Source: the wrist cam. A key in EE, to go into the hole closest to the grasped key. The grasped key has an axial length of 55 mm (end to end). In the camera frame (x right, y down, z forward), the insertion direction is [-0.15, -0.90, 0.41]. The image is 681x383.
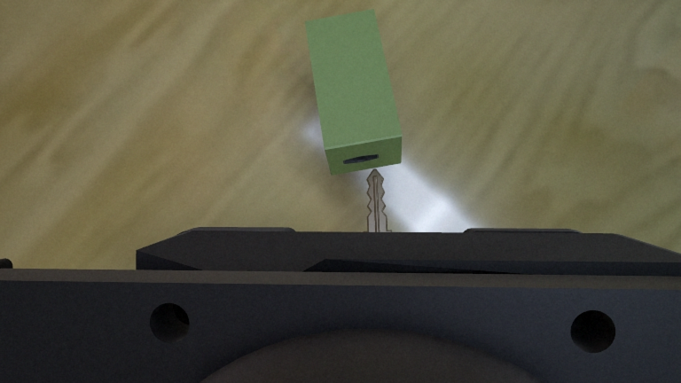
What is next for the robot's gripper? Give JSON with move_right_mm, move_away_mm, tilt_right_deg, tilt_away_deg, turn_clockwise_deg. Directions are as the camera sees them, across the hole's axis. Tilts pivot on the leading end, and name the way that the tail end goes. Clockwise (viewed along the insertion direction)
{"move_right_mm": -3.3, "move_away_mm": -2.8, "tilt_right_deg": 8, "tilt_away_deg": -7, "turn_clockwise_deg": 0}
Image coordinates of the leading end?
[374, 169]
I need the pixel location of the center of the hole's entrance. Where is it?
[361, 159]
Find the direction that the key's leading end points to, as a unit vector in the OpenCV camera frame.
[-0.03, -0.96, 0.28]
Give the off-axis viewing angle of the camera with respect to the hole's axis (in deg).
63
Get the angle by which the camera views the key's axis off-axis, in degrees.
72
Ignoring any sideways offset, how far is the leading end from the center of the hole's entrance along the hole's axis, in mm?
2.6 mm
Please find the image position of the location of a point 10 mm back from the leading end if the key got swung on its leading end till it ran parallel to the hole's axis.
[380, 201]
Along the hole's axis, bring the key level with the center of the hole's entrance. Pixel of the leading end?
[373, 161]
